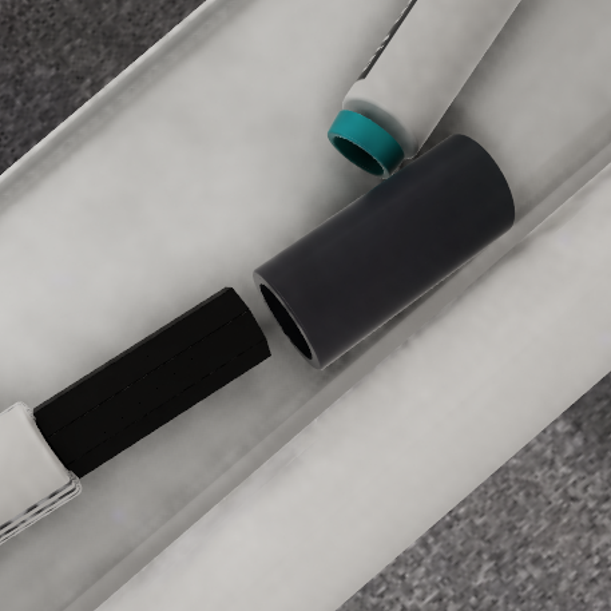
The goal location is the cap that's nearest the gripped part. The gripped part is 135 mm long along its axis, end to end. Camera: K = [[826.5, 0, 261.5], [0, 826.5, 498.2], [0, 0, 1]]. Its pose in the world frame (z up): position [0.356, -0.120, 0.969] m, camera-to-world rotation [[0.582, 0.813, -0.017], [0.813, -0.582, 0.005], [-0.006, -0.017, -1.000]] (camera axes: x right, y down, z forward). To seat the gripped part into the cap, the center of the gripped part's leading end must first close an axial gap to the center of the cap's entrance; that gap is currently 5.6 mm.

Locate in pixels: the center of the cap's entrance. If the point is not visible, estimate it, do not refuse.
[287, 320]
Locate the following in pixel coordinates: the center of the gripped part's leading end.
[248, 321]
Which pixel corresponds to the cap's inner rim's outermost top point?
[261, 282]
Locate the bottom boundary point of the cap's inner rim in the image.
[313, 358]
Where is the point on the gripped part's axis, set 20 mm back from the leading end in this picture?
[147, 385]
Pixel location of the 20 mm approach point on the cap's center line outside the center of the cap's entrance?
[191, 389]
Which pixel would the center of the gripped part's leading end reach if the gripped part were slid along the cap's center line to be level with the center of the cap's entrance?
[275, 301]
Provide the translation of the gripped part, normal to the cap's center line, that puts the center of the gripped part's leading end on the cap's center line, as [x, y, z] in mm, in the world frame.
[3.5, 0.0, -1.4]
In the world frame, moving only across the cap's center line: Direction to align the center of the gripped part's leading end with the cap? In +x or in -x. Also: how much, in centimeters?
0.4 cm +x
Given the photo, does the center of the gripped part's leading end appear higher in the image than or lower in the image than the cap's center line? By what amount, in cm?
0.4 cm higher
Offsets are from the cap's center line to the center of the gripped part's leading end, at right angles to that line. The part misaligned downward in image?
No
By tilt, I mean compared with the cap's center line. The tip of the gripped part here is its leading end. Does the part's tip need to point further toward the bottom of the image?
No
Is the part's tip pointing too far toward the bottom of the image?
Yes
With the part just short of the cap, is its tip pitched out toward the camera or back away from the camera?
Back away from the camera
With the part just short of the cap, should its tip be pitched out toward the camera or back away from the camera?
Out toward the camera
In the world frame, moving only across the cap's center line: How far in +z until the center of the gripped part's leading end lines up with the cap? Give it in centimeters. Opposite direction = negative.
-0.1
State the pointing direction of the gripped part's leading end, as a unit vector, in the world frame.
[0.04, 1.00, -0.06]
